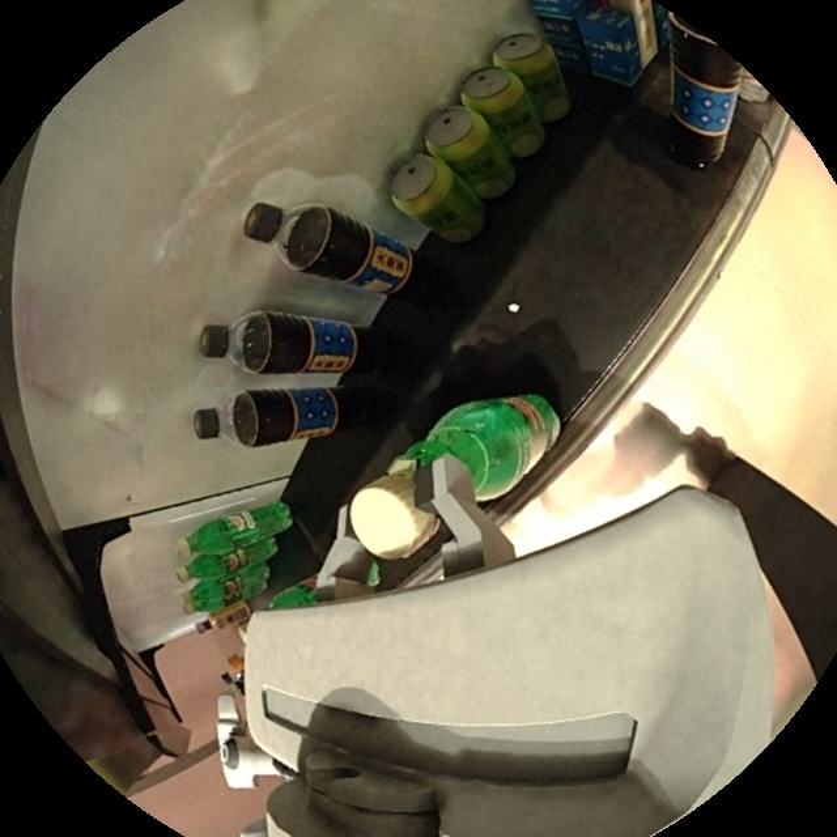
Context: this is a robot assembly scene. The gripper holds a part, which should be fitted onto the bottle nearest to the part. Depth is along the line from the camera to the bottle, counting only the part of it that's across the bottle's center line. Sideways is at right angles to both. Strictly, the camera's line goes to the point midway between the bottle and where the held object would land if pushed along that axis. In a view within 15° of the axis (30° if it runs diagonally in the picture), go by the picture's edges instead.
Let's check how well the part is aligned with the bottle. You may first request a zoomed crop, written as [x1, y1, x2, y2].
[360, 420, 500, 560]
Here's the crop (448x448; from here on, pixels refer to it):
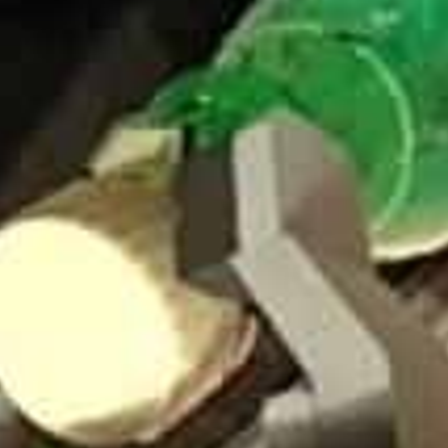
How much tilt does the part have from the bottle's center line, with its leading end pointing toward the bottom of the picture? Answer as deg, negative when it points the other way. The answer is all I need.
-3
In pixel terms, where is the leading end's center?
[151, 281]
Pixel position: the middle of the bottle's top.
[159, 206]
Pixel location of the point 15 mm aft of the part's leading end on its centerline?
[83, 325]
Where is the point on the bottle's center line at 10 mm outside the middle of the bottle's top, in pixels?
[114, 226]
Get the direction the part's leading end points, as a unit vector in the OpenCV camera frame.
[0.50, -0.13, 0.86]
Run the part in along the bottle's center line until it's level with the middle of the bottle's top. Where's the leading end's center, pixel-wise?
[188, 260]
